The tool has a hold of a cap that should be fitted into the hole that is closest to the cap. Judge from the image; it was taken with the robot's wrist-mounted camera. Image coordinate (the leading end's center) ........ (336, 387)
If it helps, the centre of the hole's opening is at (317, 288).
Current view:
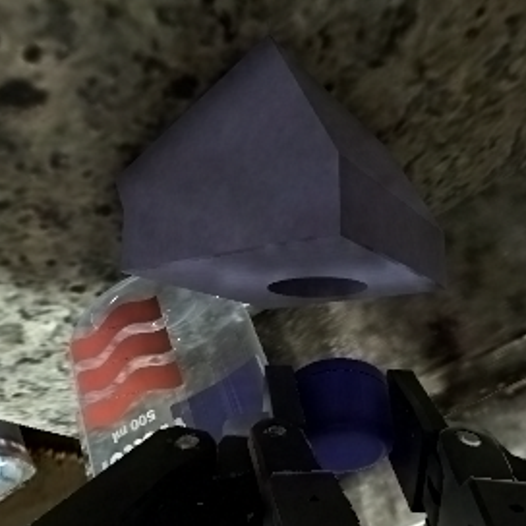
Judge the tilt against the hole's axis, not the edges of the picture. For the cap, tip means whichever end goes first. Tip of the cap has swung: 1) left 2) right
1
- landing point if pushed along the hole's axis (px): (334, 281)

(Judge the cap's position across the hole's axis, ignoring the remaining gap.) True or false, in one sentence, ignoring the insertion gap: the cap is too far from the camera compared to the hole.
False, it is not too far from the camera.

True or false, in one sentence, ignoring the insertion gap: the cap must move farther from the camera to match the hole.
True, it must move farther from the camera.
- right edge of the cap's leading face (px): (386, 385)
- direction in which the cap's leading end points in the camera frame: [0.01, -0.72, 0.69]

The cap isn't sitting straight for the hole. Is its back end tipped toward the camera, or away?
Toward

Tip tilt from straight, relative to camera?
32° away from the camera.
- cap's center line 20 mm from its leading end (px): (341, 450)
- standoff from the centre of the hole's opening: 31.6 mm
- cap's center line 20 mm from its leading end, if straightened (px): (337, 458)
